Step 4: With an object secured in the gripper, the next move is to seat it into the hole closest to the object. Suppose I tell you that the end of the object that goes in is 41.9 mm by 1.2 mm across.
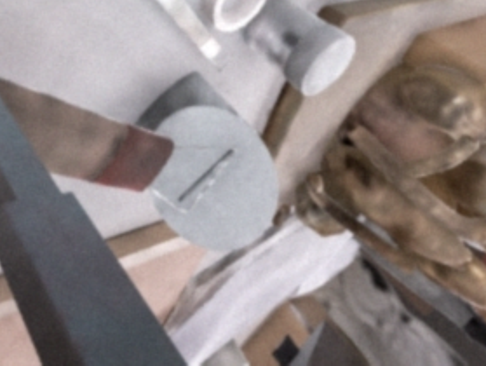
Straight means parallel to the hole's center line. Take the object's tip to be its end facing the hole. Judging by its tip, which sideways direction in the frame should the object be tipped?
Left
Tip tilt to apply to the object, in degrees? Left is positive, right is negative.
+25°
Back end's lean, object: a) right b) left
b
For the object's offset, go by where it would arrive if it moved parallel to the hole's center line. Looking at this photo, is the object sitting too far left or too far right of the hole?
It's sitting too far right.
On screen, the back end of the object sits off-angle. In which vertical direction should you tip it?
Down
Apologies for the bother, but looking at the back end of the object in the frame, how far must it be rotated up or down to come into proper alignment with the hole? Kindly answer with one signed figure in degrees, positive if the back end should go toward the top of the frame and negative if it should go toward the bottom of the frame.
-13°
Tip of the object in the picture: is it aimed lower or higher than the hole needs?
lower
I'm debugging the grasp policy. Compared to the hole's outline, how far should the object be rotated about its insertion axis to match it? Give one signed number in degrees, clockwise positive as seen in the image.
6°
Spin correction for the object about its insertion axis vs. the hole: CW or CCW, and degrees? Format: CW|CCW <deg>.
CW 6
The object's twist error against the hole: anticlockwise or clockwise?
The twist error is anticlockwise.
